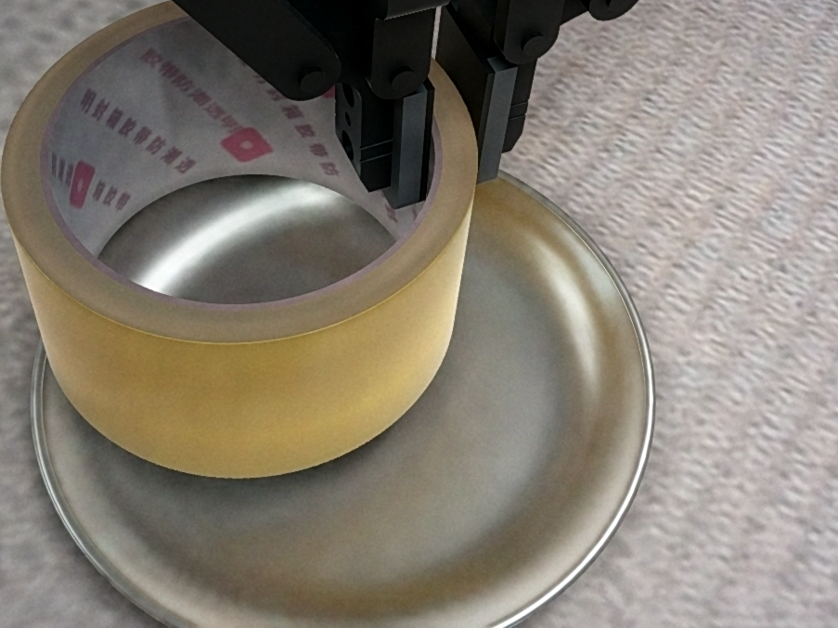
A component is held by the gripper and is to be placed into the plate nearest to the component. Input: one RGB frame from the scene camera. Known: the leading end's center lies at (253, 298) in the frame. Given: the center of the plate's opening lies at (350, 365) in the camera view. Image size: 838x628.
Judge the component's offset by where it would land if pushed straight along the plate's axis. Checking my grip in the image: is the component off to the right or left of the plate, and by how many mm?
Left, 21.2 mm
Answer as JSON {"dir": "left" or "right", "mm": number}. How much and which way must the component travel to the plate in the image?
{"dir": "right", "mm": 21.2}
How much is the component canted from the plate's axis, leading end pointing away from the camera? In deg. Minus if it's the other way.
-0.5
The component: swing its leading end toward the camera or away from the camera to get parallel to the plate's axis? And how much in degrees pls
away, 0.5 deg
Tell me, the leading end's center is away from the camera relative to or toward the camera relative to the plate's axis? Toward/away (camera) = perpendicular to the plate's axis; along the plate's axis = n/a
away
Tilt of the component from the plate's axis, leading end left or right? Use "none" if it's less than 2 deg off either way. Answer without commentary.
none
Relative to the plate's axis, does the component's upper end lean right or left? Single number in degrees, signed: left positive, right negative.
-1.1
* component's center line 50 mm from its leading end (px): (245, 154)
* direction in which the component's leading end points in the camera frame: [-0.10, 0.59, 0.80]
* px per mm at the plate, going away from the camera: 3.8
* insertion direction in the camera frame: [-0.08, 0.58, 0.81]
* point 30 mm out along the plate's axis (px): (351, 289)
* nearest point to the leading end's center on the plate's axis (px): (350, 357)
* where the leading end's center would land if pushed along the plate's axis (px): (253, 306)
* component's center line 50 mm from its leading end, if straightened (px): (240, 156)
